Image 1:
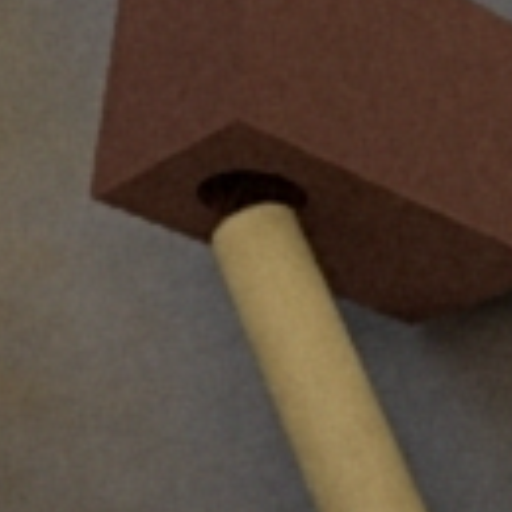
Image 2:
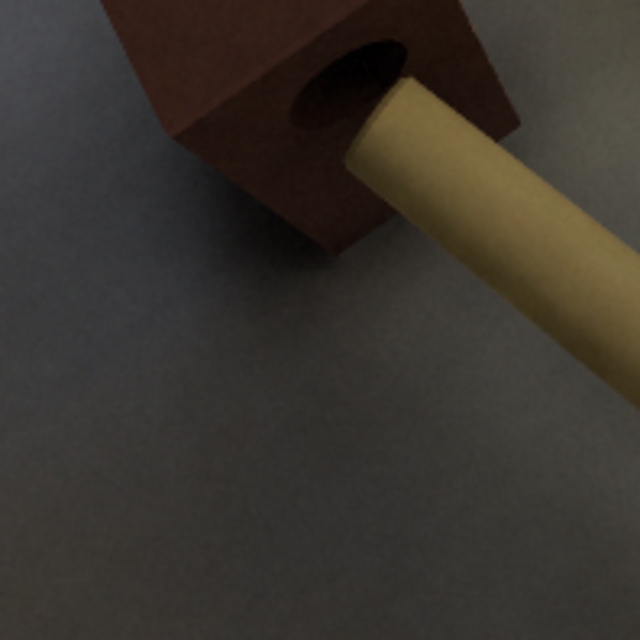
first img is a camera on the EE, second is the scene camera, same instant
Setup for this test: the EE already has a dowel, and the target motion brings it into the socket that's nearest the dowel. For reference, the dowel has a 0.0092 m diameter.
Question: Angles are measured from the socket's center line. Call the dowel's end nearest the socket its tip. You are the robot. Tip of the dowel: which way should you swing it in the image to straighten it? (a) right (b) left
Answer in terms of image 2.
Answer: a
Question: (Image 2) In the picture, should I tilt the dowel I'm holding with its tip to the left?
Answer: No
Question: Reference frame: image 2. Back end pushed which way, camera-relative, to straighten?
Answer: Toward the camera.
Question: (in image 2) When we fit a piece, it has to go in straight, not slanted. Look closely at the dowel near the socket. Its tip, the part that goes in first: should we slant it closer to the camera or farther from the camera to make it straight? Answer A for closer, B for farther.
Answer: B
